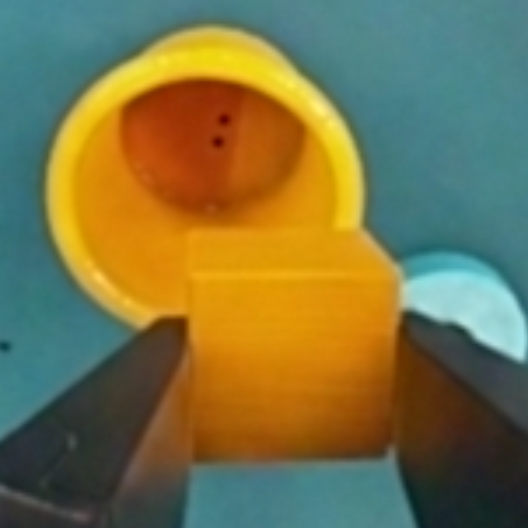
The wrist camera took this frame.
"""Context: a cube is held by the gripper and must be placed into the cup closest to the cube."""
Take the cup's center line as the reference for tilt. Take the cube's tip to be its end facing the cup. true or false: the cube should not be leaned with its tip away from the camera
true

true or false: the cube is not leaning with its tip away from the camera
false

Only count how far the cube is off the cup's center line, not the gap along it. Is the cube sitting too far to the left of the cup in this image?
No

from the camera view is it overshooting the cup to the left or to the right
to the right

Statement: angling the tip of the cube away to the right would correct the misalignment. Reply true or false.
true

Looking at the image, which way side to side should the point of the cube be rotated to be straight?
Right

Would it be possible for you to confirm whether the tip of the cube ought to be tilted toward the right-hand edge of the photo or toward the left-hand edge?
It ought to be tilted toward the right-hand edge.

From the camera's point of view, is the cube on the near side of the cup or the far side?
The far side.
